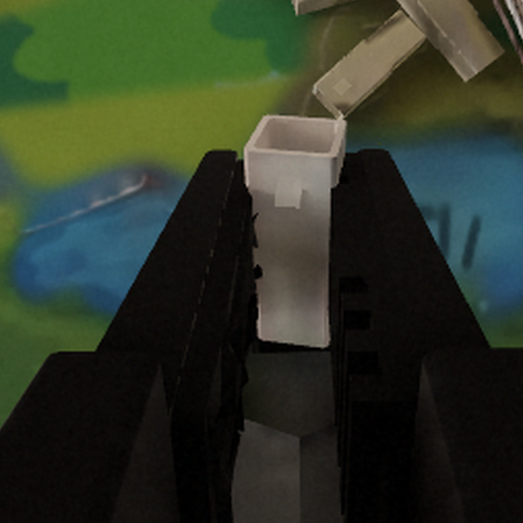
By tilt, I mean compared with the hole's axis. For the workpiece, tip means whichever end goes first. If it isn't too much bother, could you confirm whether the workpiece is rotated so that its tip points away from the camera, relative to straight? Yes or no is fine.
Yes

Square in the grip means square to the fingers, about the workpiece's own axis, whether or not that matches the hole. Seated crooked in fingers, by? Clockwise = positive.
+10°

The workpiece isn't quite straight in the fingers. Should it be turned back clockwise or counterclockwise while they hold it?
It should be turned back counterclockwise, 10 degrees.

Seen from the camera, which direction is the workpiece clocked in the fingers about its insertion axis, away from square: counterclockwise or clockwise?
clockwise

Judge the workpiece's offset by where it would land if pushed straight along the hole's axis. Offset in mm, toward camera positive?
2.2 mm

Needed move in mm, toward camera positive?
-2.2 mm

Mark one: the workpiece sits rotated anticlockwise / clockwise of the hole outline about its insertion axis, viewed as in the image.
clockwise

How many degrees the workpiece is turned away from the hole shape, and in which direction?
11° clockwise

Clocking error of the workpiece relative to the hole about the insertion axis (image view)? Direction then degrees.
CW 11 deg
